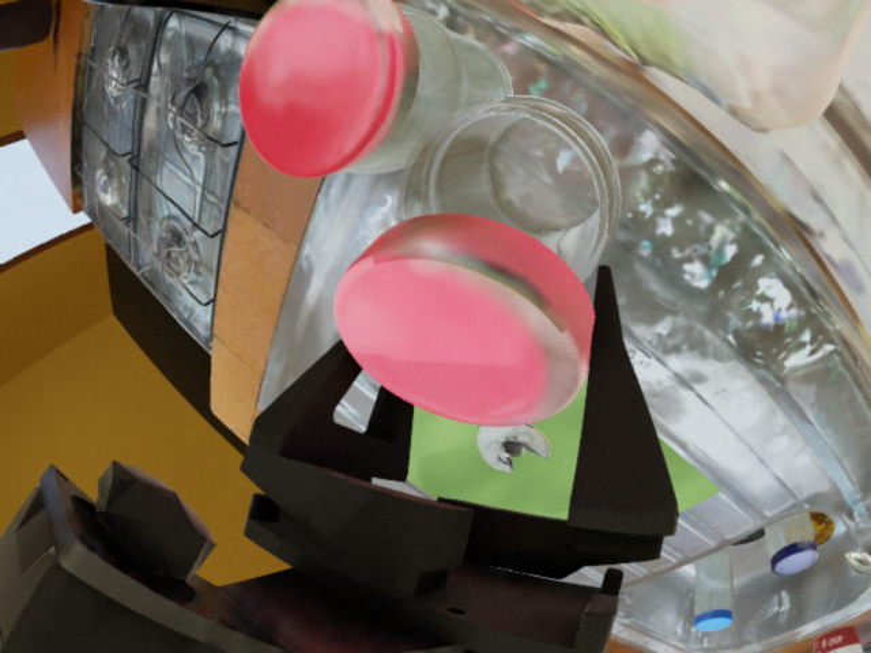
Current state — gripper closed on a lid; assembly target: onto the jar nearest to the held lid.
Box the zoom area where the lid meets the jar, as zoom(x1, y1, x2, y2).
zoom(270, 0, 770, 500)
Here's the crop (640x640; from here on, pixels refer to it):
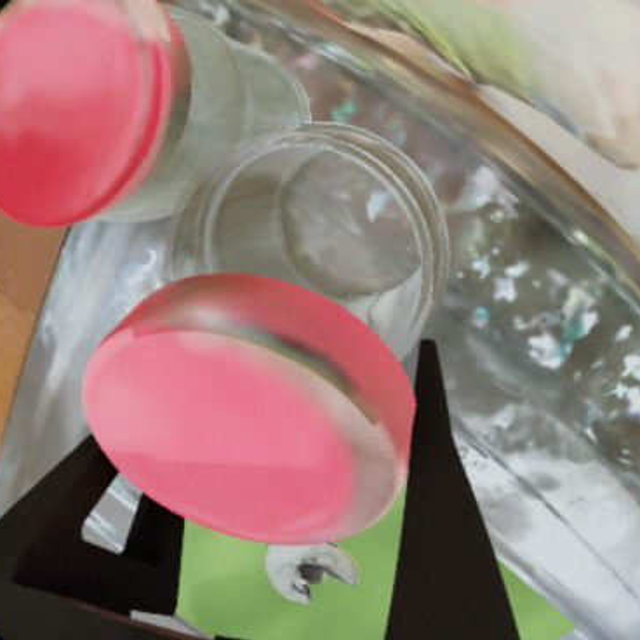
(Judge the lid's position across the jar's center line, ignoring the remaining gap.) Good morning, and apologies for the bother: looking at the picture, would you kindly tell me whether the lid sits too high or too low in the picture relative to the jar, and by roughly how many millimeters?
Too low, by 27.7 mm
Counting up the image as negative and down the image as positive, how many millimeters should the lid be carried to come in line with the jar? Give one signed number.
-27.7 mm
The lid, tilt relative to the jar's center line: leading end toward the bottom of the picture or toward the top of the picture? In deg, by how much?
17° up
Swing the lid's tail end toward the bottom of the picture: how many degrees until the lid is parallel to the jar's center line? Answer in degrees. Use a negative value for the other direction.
-17
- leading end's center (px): [256, 405]
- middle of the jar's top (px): [288, 274]
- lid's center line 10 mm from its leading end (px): [241, 437]
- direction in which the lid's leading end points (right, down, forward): [0.38, -0.69, 0.62]
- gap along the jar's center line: 0.0131 m
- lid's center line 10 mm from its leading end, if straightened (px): [240, 426]
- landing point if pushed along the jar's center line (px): [273, 382]
